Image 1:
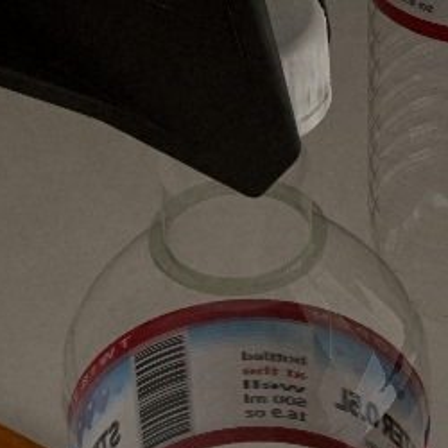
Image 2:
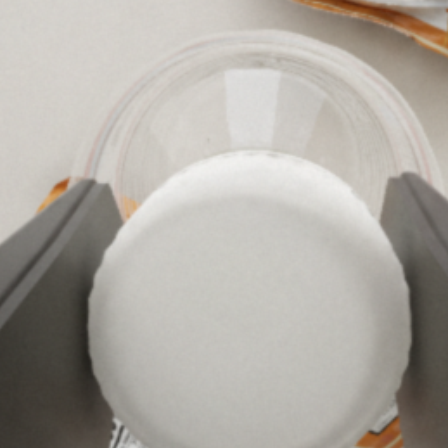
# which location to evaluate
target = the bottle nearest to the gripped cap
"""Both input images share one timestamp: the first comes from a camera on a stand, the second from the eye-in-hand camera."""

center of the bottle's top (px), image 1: (237, 230)
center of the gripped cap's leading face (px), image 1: (239, 99)
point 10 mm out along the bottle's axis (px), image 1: (234, 182)
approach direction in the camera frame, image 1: [0.08, 0.74, 0.67]
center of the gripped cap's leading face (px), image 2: (254, 292)
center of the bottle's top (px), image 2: (254, 259)
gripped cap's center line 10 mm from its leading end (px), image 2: (252, 321)
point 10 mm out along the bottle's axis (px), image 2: (253, 274)
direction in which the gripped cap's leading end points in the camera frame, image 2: [-0.04, -0.23, 0.97]
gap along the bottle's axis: 26.7 mm
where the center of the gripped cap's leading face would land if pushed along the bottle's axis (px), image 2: (256, 246)
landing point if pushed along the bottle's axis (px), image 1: (247, 232)

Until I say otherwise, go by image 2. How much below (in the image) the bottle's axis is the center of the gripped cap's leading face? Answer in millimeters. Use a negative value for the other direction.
-1.6

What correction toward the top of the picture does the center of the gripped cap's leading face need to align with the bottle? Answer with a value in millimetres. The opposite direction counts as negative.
-1.6

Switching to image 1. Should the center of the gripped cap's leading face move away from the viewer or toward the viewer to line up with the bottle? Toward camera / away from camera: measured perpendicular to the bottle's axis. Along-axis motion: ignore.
away

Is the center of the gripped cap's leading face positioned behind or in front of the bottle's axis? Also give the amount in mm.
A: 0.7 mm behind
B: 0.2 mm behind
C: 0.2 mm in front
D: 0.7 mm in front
D

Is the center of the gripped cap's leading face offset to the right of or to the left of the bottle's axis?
right
